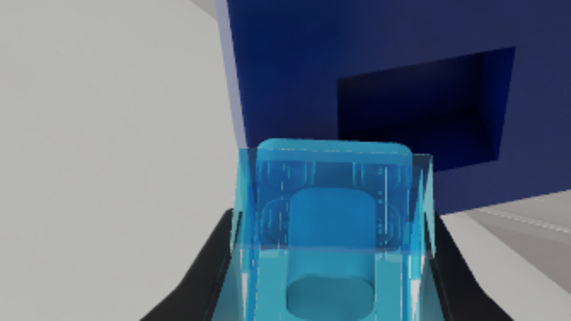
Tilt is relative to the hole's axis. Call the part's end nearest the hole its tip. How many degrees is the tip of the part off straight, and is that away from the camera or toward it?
3°, away from the camera
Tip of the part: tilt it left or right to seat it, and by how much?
Left by 13°
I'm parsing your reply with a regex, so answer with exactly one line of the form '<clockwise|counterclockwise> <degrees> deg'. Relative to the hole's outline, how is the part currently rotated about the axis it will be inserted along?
clockwise 3 deg
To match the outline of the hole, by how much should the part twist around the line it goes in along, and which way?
Anticlockwise, 3°.
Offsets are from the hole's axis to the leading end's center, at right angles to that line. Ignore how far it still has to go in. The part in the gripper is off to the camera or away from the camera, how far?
To the camera, 10.0 mm.
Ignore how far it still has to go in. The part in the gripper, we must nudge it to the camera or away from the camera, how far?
Away from the camera, 10.0 mm.
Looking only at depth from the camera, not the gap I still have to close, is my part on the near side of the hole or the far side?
It's on the near side.
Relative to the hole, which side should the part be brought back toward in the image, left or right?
Right
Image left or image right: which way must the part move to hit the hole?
Image right
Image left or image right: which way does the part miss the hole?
Image left
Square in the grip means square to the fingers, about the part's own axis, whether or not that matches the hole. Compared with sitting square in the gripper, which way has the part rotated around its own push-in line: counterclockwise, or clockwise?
It has rotated clockwise, by 2 degrees.
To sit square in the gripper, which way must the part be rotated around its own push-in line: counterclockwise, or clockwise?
It must be rotated counterclockwise, by 2 degrees.
